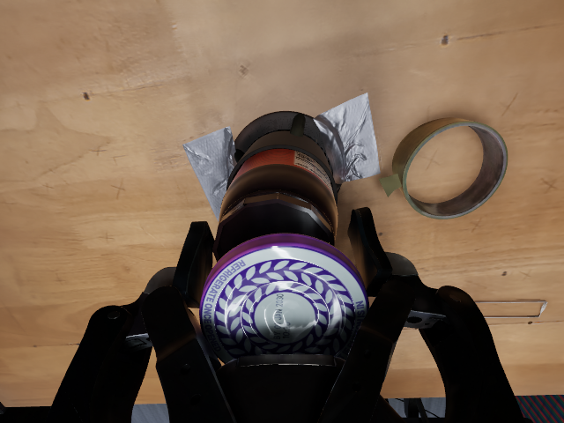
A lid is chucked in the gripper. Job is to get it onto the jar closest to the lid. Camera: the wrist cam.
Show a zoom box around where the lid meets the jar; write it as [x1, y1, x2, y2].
[170, 140, 450, 420]
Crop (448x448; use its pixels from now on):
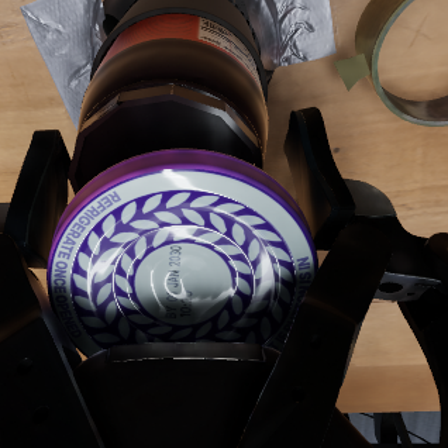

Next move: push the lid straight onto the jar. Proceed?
Not yet. Swing the lid's rear end 3 degrees left and 8 degrees farther from the camera, pivoting on its leading end. Move the lid 7.1 mm left and 5.8 mm closer to the camera. Then slide it straight on.

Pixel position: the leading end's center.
[182, 268]

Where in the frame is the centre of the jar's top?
[165, 183]

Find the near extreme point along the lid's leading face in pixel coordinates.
[195, 147]

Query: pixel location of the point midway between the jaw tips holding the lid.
[175, 113]

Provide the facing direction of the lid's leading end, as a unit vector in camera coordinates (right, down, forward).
[-0.01, -0.32, 0.95]

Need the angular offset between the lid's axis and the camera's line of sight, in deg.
38 degrees

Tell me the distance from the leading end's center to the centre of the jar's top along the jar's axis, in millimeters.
27.5 mm

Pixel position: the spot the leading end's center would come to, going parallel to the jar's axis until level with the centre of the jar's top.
[186, 201]

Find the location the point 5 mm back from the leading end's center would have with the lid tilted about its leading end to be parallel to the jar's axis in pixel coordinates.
[181, 283]
